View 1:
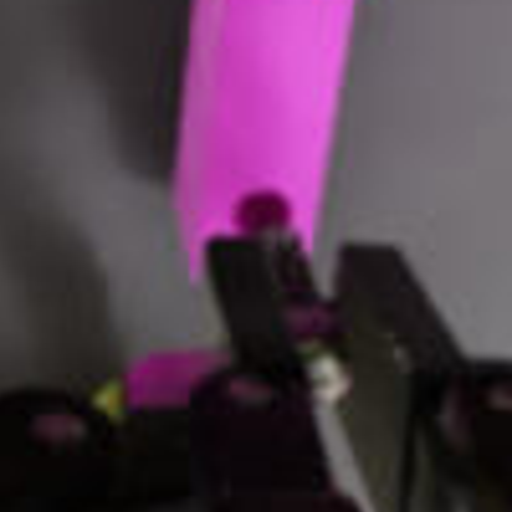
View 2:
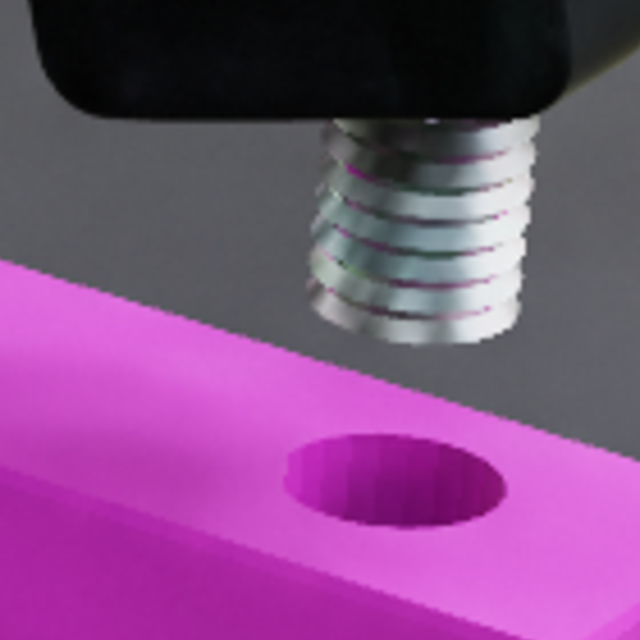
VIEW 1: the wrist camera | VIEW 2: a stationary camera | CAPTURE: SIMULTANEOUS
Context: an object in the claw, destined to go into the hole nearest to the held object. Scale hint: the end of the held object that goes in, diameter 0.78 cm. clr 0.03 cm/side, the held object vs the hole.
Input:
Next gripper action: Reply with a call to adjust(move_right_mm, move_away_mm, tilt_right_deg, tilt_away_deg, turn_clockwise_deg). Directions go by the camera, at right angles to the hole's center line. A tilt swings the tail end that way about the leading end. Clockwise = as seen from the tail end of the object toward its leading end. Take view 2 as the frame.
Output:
adjust(-0.1, -0.1, -1, 2, 0)
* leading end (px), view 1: (273, 246)
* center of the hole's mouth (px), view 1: (262, 214)
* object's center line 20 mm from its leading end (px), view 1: (301, 350)
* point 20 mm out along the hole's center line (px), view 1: (292, 307)
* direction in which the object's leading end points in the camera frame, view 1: [-0.04, -0.53, 0.85]
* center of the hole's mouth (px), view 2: (392, 480)
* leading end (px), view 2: (412, 299)
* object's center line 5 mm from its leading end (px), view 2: (425, 174)
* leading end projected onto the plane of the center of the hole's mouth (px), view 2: (395, 480)
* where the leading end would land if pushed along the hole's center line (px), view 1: (263, 215)
